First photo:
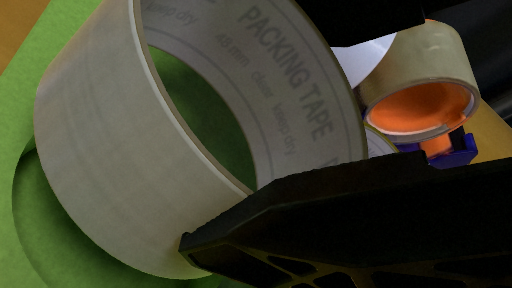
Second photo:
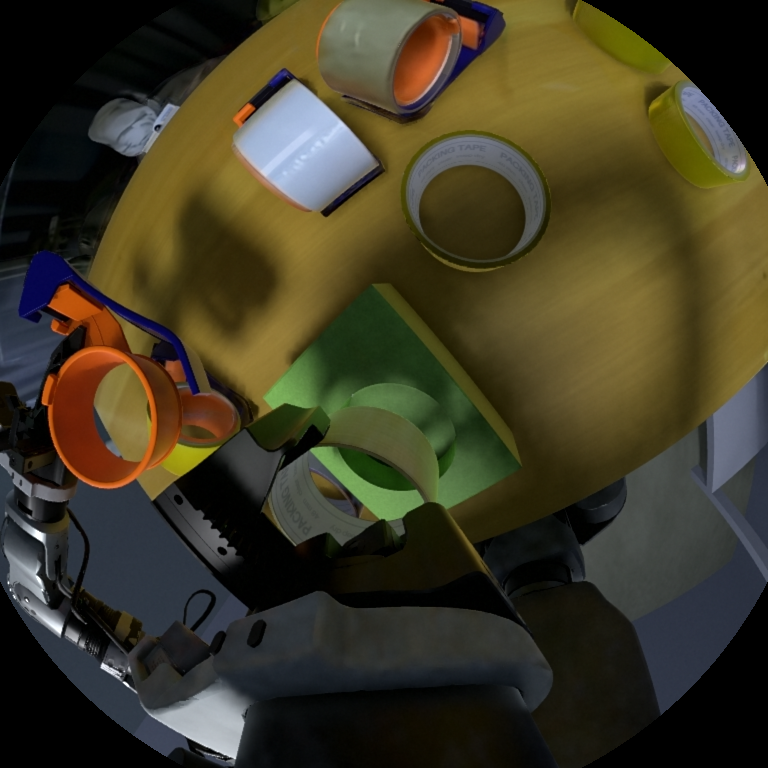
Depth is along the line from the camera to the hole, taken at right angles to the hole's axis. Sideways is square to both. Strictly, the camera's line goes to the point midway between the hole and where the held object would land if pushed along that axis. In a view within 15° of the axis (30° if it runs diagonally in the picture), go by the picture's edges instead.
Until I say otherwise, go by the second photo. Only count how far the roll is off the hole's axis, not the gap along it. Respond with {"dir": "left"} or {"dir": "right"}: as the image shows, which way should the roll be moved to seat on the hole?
{"dir": "right"}
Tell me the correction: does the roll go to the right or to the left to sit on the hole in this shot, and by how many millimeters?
To the right, 6.5 millimeters
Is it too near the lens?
No
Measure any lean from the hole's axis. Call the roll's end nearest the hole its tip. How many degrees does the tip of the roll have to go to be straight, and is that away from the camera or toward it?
5°, toward the camera
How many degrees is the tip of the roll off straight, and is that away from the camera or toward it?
5°, away from the camera
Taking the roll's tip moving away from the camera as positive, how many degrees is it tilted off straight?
5°
